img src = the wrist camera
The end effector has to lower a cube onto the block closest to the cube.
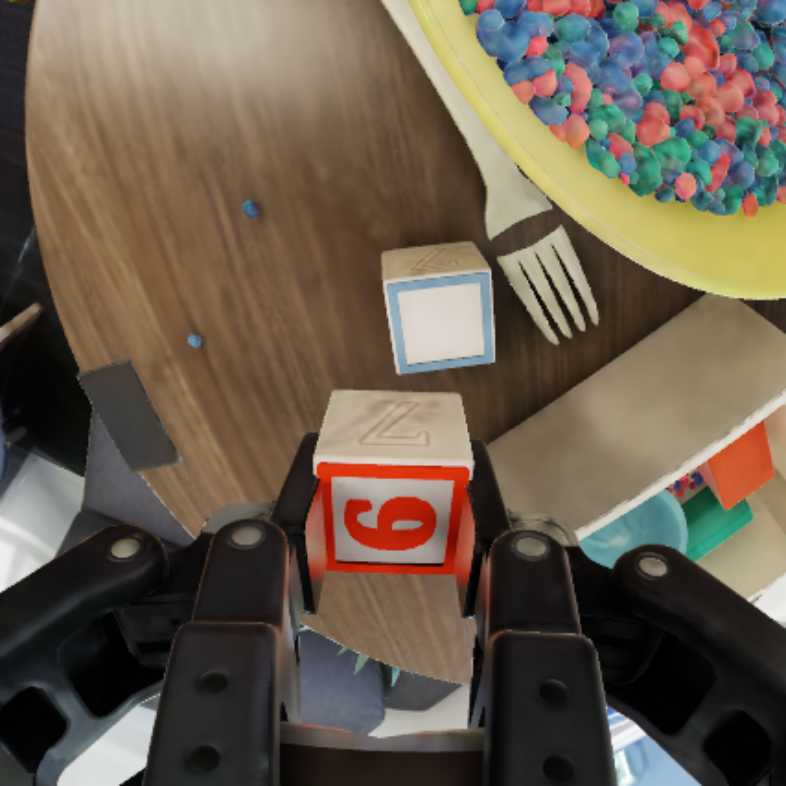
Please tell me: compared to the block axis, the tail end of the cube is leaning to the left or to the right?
left
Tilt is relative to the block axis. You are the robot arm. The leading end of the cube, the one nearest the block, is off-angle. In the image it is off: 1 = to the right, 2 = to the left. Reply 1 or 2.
1
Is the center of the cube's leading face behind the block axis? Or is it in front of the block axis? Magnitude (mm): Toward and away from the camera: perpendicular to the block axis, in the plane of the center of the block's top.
15.7 mm behind
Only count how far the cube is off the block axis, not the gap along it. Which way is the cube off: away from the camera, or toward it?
away
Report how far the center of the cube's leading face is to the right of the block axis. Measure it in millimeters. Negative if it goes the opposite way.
-17.8
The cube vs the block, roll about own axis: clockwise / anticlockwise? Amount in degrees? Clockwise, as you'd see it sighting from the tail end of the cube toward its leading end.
9° clockwise
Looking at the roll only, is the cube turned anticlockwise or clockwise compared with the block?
clockwise
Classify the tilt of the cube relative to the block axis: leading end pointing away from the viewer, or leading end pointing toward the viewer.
away
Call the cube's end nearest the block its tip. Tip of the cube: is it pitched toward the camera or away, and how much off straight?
Away, 6°
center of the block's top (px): (442, 325)
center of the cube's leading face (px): (394, 444)
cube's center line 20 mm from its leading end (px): (392, 494)
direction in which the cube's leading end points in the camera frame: [-0.02, -0.46, 0.89]
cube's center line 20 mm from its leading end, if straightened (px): (398, 501)
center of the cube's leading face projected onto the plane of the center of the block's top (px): (390, 382)
